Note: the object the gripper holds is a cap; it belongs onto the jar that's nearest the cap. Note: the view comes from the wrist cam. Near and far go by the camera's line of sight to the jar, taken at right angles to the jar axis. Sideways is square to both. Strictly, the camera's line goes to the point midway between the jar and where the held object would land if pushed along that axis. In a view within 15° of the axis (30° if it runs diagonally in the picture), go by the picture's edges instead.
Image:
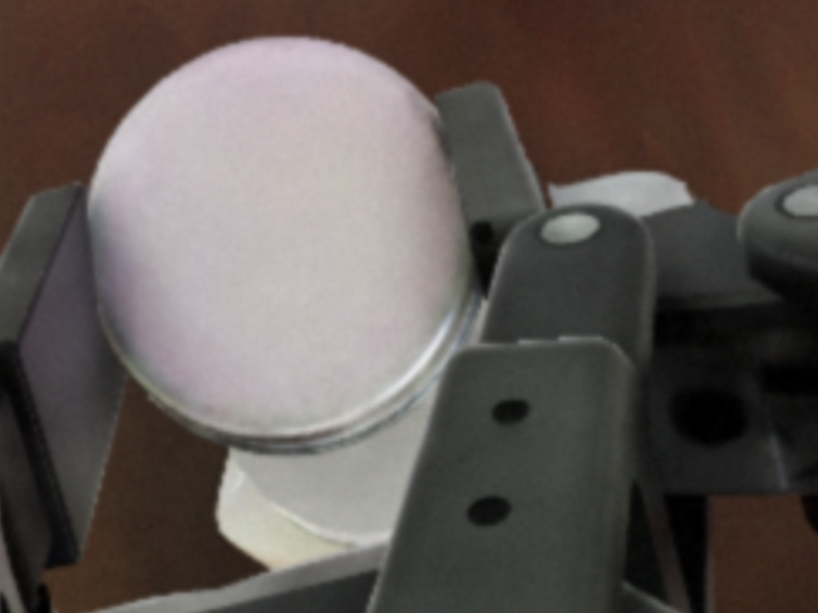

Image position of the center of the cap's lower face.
[289, 245]

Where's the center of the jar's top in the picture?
[361, 364]

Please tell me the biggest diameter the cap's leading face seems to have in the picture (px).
400 px

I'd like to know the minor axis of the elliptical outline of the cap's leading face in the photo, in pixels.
386 px

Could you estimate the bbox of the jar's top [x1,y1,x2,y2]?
[211, 214, 517, 534]

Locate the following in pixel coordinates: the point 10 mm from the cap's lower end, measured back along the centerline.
[274, 225]

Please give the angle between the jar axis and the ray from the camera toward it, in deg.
17°

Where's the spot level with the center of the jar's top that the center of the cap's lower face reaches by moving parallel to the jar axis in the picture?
[328, 313]

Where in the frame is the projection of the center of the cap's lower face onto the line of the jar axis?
[326, 301]

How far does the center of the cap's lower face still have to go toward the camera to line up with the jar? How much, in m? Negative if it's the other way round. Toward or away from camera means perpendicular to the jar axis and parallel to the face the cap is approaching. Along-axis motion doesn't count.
0.0077

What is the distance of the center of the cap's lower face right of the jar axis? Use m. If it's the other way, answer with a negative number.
-0.0004

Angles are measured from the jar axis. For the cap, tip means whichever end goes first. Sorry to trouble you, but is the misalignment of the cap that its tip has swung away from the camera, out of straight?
Yes

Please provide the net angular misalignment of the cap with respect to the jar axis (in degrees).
7°
